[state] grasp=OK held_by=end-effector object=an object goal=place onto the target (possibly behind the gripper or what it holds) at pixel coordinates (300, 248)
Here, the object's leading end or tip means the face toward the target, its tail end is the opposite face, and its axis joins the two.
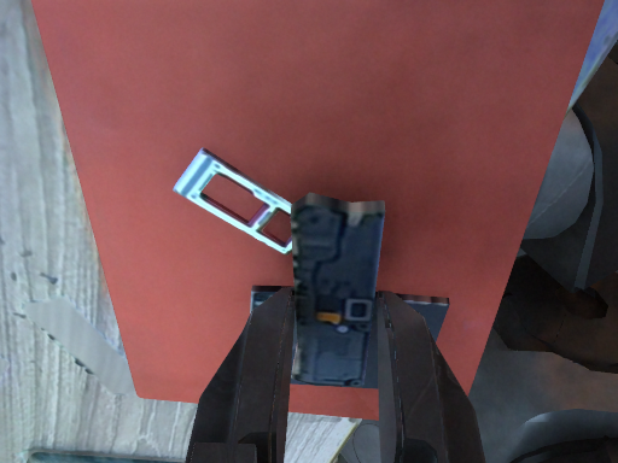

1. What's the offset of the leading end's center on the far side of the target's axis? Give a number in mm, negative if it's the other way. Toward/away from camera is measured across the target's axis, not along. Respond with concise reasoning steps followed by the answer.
Leading end at (332,298), target at (300,248)
Gap along the axis ≈ 14.7 mm
Pushed straight on, it lands at (334,259)
Its miss has a component of 8.5 px away from the camera
Scale that way ≈ 2.68 px/mm
Offset = 8.5 / 2.68 = 3.2 mm
=> 3.2
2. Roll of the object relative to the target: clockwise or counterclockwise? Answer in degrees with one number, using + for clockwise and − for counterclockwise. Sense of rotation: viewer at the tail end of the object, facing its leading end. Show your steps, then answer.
Across its leading end, its midline runs from (291,296) to (372,300)
Matched to the target, that would run from (291,295) to (372,300)
So it's rolled about 1° counterclockwise
=> -1
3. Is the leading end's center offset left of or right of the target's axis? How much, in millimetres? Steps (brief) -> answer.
Leading end at (332,298), target at (300,248)
Gap along the axis ≈ 14.7 mm
Pushed straight on, it lands at (334,259)
Its miss has a component of 34.8 px right
Scale that way ≈ 3.63 px/mm
Offset = 34.8 / 3.63 = 9.6 mm
=> right, 9.6 mm
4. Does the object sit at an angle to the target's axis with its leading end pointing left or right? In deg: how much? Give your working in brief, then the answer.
Leading end at (332,298)
10 mm back along its center line: (331,328)
If it were straight, that would be at (330,328)
The difference has a component of 1.0 px right
At about 4.08 px/mm, that's 1.0 / 4.08 = 0.2 mm
Its tail end leans asin(0.2 / 10) = 1° that way, so its leading end points left
=> left, 1°
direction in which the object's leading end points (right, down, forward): [0.05, -0.64, 0.76]
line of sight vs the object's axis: 47°
